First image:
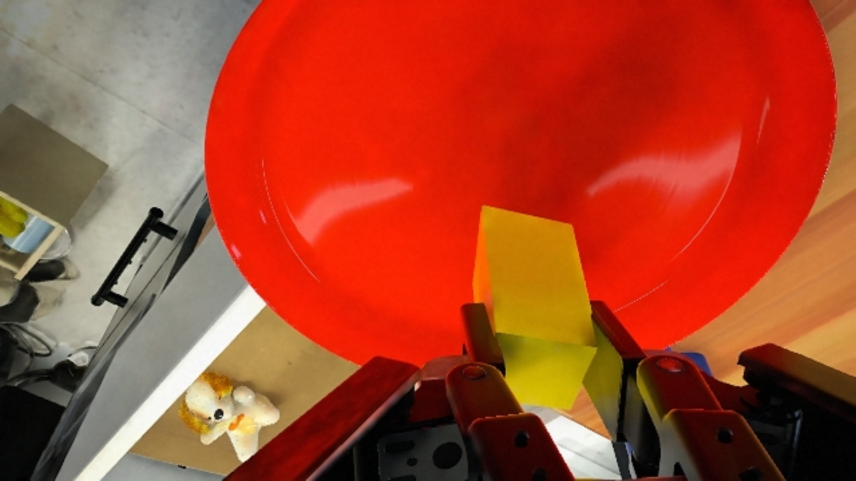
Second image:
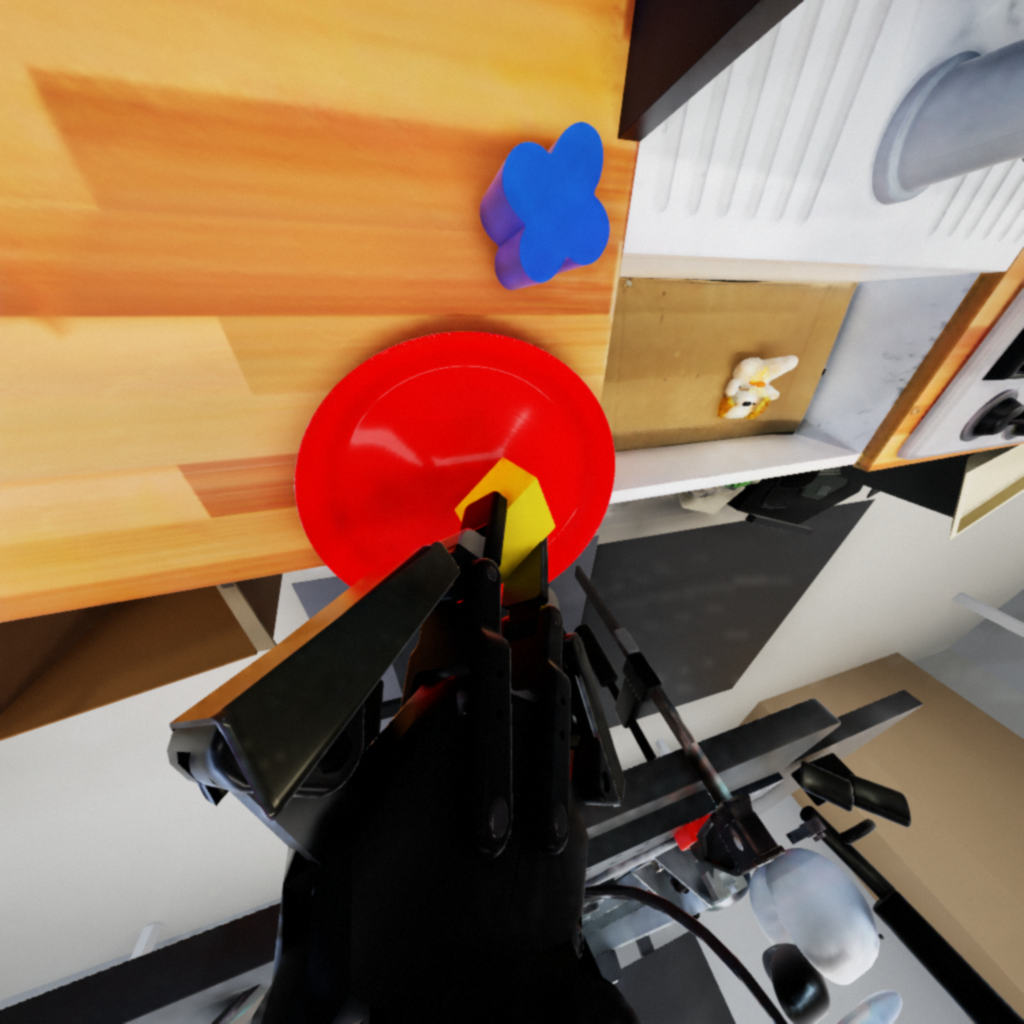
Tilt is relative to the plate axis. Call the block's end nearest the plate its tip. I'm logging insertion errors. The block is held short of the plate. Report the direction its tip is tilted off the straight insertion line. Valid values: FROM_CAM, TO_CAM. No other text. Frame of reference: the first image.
TO_CAM
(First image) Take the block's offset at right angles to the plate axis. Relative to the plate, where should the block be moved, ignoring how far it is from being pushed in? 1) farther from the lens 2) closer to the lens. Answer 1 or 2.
2
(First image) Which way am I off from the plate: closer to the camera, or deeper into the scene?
Deeper into the scene.
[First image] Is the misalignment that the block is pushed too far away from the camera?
Yes
